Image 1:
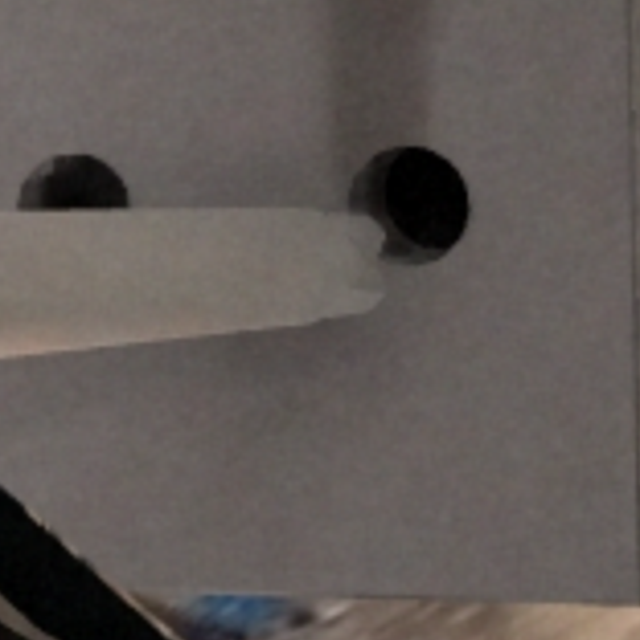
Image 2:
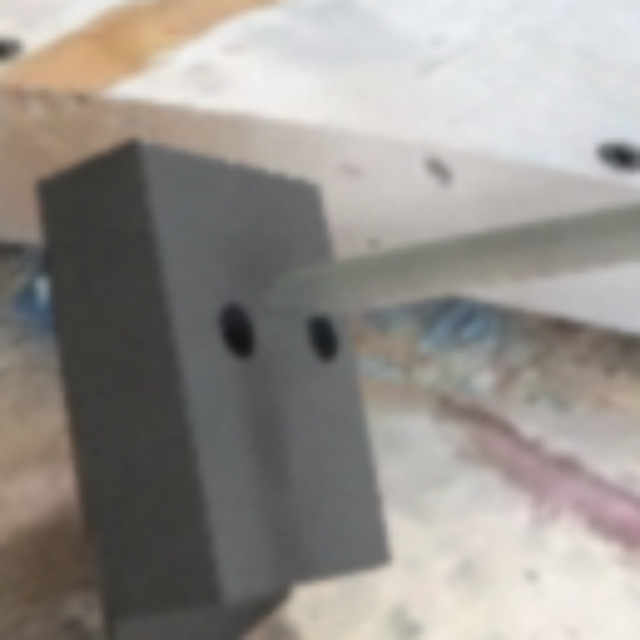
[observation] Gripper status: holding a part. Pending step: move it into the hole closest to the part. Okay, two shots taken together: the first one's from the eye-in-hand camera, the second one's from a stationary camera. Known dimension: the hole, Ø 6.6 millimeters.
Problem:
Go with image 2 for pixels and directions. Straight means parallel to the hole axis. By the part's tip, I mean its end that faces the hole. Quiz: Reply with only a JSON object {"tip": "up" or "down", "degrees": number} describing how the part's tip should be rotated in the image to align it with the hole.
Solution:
{"tip": "down", "degrees": 5}

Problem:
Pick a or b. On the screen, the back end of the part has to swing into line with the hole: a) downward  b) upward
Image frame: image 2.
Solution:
b

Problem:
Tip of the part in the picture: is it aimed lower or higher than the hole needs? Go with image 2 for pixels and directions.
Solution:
higher

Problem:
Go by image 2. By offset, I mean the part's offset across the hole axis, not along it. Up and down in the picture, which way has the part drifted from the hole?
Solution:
Up

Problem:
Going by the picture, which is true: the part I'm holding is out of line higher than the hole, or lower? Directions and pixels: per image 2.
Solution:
higher

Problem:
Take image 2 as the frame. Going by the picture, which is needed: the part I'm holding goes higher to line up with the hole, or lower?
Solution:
lower

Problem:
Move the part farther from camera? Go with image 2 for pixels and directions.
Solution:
No

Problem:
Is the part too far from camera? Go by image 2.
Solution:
Yes

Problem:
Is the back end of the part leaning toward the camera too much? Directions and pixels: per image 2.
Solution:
No

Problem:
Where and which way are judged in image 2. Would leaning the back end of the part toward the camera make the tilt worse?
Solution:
No
